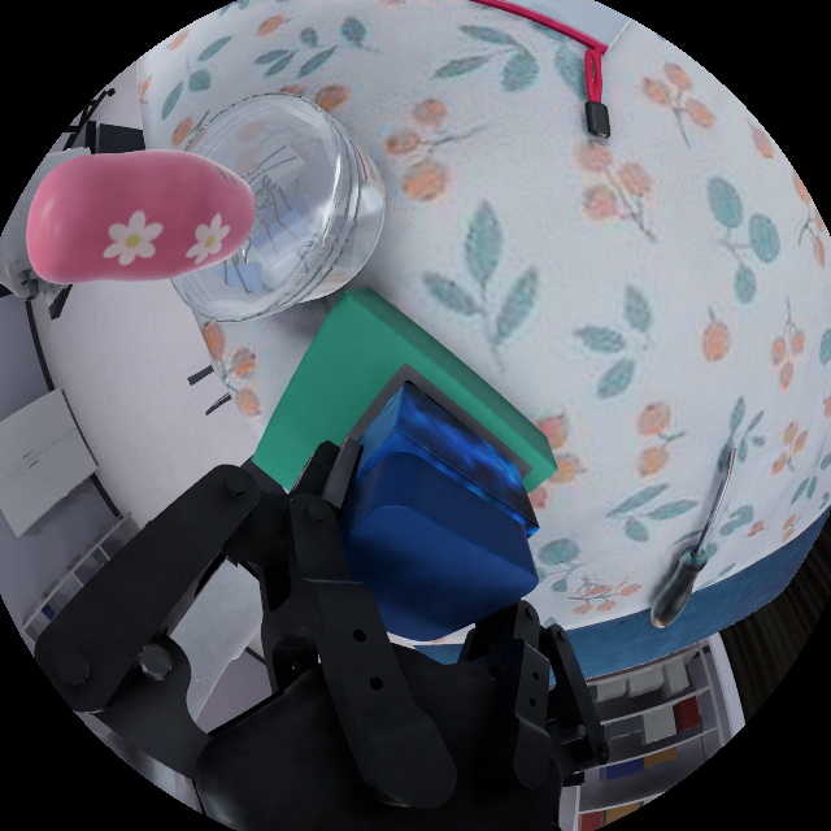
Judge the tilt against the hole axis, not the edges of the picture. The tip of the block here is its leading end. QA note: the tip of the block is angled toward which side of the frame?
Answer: Left
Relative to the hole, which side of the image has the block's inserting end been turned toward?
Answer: Left
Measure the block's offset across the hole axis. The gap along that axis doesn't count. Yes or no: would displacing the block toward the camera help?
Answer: No
